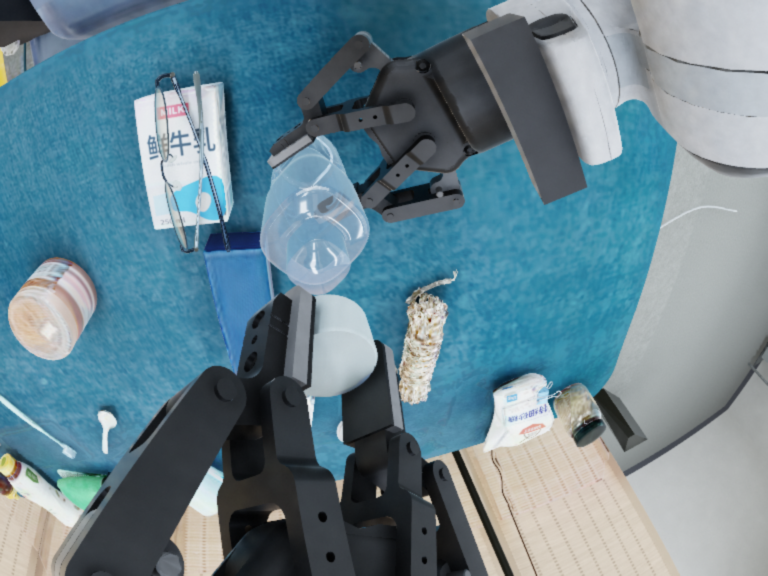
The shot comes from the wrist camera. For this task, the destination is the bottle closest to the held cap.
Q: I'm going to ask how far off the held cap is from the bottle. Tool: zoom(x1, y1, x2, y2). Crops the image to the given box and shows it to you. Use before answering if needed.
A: zoom(240, 180, 440, 380)
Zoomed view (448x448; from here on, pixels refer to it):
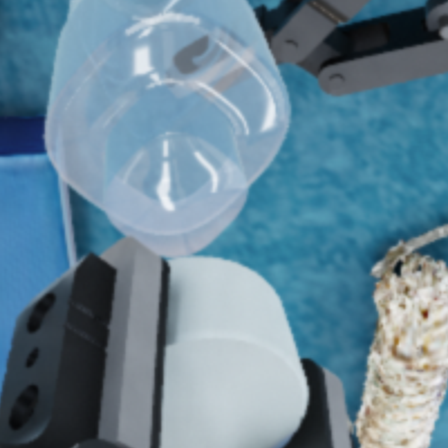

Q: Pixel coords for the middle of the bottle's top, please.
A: (176, 198)

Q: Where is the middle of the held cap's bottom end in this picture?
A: (187, 339)

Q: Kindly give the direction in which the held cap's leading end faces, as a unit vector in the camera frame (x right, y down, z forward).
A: [-0.24, -0.57, 0.79]

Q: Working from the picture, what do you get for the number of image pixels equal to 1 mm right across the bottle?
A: 5.1

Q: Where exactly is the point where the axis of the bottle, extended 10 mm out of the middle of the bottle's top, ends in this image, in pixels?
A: (180, 225)

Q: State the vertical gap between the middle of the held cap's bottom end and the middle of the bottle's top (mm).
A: 33.4

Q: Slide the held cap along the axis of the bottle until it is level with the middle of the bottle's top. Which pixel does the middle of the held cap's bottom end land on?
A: (171, 231)

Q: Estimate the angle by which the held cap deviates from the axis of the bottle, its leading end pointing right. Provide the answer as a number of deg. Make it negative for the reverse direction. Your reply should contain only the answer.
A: -1

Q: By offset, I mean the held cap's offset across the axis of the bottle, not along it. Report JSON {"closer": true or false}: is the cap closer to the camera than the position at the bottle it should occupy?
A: {"closer": false}

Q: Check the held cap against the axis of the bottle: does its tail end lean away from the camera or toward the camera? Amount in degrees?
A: 1° away

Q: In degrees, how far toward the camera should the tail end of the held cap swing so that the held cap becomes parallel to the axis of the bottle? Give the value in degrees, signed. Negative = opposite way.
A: +1
